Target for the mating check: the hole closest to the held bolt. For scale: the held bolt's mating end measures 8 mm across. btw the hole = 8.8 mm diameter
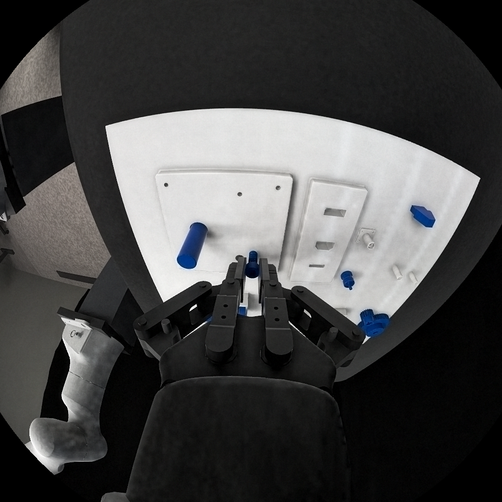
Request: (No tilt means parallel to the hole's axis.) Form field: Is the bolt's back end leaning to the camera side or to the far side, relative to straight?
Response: The back end leans 7.3° to the camera side.

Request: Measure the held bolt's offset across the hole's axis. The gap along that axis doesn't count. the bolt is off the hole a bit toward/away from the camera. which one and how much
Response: toward, 8.5 mm

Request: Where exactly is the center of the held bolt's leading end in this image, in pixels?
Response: (253, 253)

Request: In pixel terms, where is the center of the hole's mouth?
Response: (239, 258)

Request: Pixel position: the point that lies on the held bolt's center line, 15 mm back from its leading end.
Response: (252, 263)

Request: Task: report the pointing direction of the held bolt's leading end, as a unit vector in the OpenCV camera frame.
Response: [0.05, -0.57, 0.82]

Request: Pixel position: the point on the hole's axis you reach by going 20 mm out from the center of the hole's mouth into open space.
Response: (238, 273)

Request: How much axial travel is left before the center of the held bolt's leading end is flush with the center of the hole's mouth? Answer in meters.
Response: 0.0007 m

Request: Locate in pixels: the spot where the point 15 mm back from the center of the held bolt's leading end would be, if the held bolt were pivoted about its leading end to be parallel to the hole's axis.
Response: (252, 265)

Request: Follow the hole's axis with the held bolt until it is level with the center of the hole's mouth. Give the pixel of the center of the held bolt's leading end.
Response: (253, 253)
